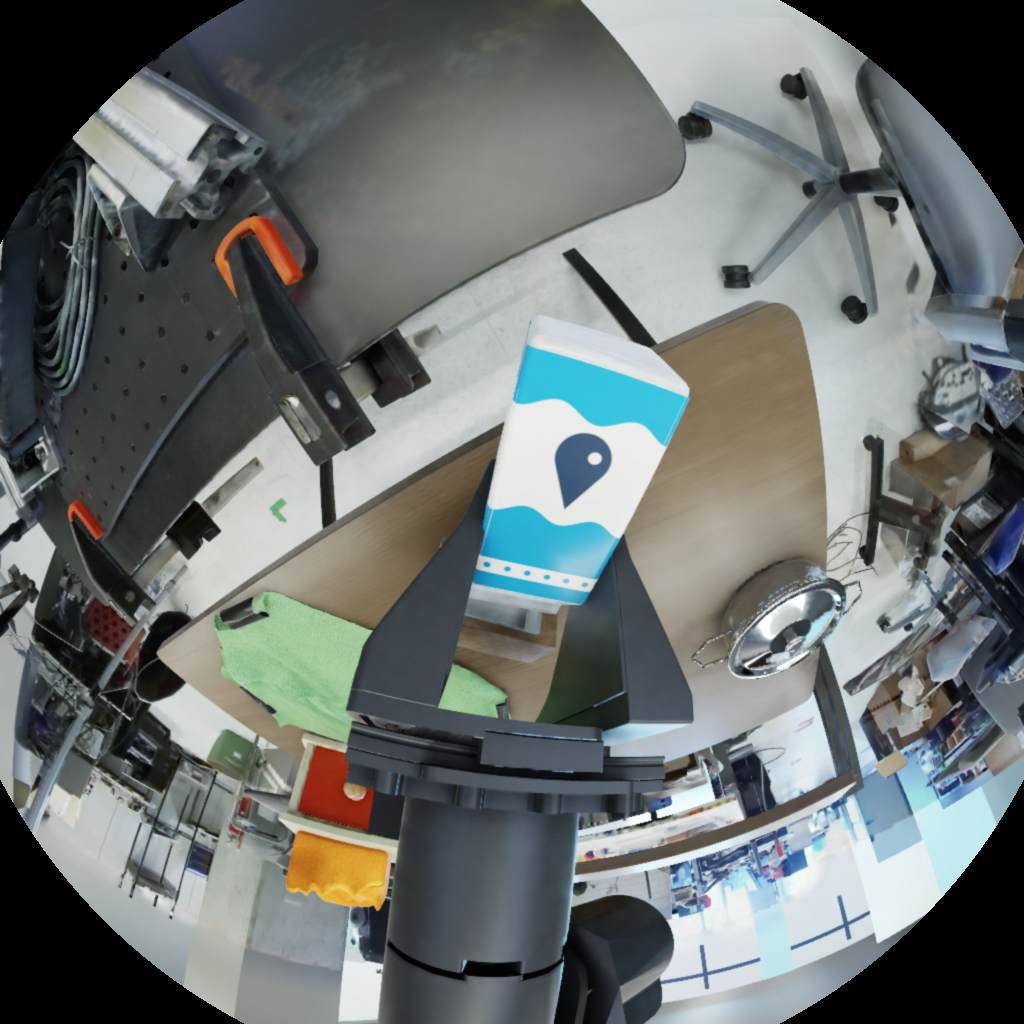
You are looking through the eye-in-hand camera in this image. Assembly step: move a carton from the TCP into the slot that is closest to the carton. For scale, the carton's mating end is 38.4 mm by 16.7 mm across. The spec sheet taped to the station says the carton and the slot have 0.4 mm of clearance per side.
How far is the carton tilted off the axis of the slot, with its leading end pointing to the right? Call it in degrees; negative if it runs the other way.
6
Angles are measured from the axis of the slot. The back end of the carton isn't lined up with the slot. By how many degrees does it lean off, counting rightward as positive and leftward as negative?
-6°
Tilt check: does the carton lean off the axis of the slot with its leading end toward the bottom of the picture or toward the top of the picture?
Down
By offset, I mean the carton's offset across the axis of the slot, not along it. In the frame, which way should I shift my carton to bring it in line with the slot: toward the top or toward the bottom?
top
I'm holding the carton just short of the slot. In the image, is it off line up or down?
down
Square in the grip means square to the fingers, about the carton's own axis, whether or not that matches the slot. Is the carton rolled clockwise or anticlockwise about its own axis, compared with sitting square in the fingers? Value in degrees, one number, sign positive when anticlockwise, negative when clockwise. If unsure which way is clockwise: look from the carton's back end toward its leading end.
-1
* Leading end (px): (511, 605)
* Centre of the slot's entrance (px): (497, 603)
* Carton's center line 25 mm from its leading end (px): (527, 563)
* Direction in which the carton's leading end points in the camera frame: [-0.23, 0.77, 0.60]
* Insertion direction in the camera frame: [-0.34, 0.56, 0.76]
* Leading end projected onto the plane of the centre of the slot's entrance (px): (500, 616)
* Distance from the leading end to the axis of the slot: 6 mm
